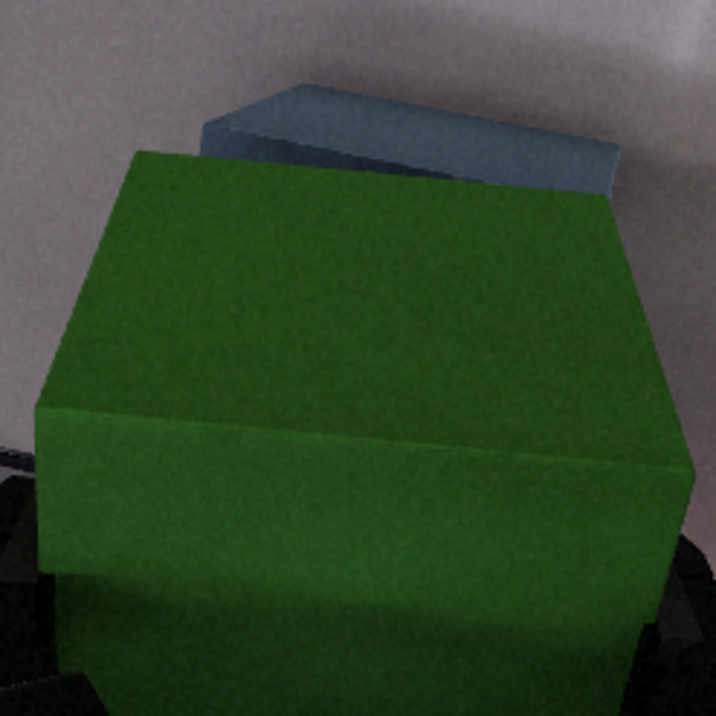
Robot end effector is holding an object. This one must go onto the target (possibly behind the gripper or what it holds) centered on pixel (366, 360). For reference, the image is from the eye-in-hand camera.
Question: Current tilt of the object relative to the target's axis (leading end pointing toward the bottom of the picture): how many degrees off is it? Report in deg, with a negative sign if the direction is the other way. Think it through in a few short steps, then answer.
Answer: Leading end at (351, 366)
50 mm back along its center line: (343, 565)
If it were straight, that would be at (271, 479)
The difference has a component of 87.7 px toward the bottom of the picture
At about 7.02 px/mm, that's 87.7 / 7.02 = 12.5 mm
Its rear end leans asin(12.5 / 50) = 14° that way, so its leading end points toward the top of the picture
Final answer: -14
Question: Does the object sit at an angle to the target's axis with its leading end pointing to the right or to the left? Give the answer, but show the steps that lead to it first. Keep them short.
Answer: Leading end at (351, 366)
50 mm back along its center line: (343, 565)
If it were straight, that would be at (271, 479)
The difference has a component of 67.4 px to the right
At about 7.45 px/mm, that's 67.4 / 7.45 = 9.0 mm
Its rear end leans asin(9.0 / 50) = 10° that way, so its leading end points to the left
Final answer: Left
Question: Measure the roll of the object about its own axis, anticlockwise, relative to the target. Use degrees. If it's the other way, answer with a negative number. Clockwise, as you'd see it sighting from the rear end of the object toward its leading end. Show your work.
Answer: Across its leading end, its midline runs from (133, 346) to (567, 385)
Matched to the target, that would run from (133, 338) to (565, 394)
So it's rolled about 3° anticlockwise
Final answer: 3
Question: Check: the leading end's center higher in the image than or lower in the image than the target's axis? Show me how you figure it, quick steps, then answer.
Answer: Leading end at (351, 366), target at (366, 360)
Gap along the axis ≈ 15.0 mm
Pushed straight on, it lands at (369, 341)
Its miss has a component of 19.3 px toward the top of the picture
Scale that way ≈ 5.48 px/mm
Offset = 19.3 / 5.48 = 3.5 mm
Final answer: Higher
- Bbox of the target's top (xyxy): [151, 119, 613, 588]
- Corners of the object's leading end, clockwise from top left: (135, 146), (608, 191), (532, 550), (131, 515)
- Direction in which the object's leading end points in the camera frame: [0.02, -0.52, 0.85]
